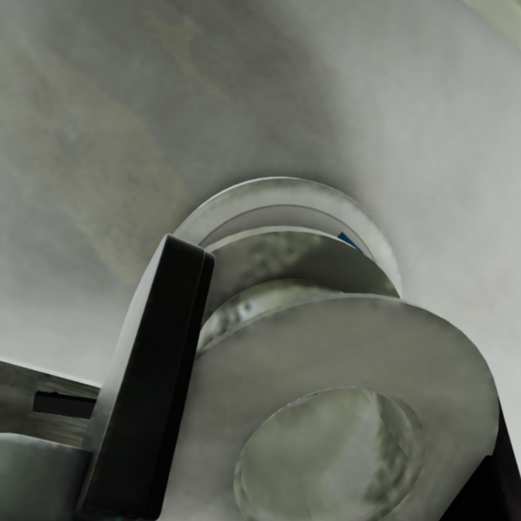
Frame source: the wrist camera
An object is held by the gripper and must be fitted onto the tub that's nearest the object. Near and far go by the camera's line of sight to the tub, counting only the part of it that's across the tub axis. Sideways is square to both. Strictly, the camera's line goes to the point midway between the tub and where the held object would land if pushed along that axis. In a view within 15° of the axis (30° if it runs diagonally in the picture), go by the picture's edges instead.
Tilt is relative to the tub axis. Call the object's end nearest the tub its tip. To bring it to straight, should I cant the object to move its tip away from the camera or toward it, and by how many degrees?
Tip away from the camera, 7°

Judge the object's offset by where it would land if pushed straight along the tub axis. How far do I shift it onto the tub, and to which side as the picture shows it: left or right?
4.7 mm to the right

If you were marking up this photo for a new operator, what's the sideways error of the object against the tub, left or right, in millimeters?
Left, 4.7 mm

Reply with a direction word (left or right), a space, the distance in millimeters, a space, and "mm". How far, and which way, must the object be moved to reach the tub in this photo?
right 4.7 mm
